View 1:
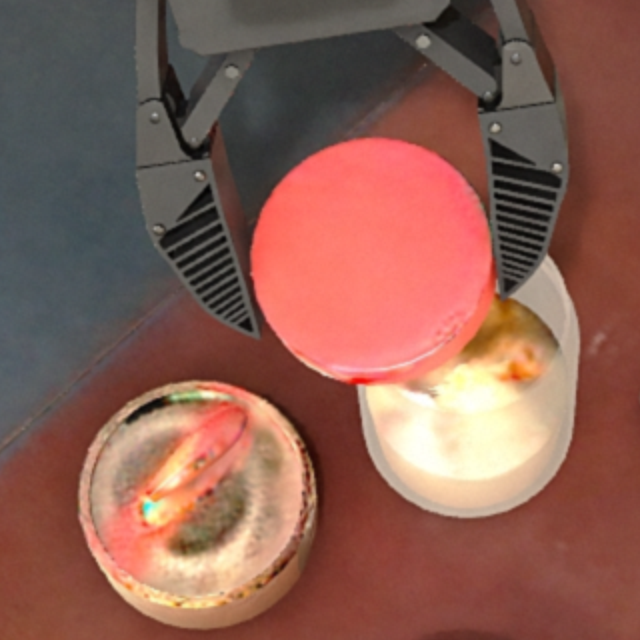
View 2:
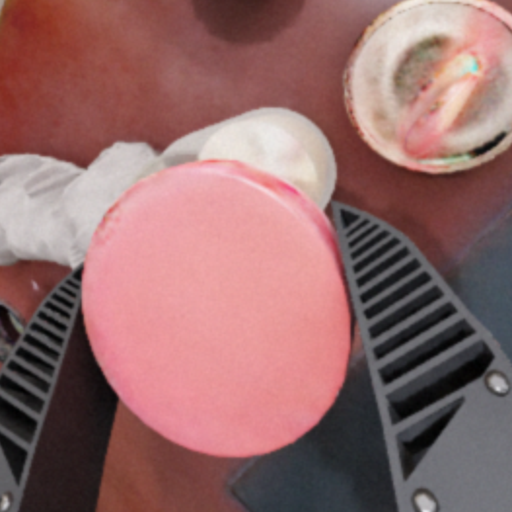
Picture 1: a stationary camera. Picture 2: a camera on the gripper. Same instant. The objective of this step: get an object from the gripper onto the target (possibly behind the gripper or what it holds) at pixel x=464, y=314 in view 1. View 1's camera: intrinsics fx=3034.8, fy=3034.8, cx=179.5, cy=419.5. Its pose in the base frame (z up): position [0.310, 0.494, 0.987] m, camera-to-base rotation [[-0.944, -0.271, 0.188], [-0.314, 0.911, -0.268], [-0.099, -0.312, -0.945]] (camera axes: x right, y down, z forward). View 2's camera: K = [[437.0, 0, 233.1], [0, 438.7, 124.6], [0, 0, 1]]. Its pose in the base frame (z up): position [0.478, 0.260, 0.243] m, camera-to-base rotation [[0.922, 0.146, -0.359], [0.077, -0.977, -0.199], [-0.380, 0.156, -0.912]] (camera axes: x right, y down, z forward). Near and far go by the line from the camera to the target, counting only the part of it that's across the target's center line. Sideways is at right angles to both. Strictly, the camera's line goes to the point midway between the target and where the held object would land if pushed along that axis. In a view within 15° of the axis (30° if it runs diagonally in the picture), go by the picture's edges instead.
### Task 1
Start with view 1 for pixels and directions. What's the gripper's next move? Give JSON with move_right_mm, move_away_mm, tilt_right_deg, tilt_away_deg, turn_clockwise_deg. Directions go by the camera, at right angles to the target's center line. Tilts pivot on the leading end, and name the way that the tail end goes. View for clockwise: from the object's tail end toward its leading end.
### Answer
{"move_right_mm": 25.3, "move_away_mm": -5.3, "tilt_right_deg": 6, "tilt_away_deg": 7, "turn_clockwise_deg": 0}
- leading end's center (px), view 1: (377, 267)
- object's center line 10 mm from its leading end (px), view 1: (373, 259)
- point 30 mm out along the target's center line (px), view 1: (463, 279)
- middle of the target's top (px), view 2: (193, 235)
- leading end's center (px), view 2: (223, 287)
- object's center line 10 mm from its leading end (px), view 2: (209, 302)
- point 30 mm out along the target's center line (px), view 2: (148, 273)
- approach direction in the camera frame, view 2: [0.38, -0.16, 0.91]
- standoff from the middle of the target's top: 31.6 mm
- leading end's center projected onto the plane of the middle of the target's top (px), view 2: (259, 242)
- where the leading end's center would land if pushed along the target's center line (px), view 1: (381, 304)
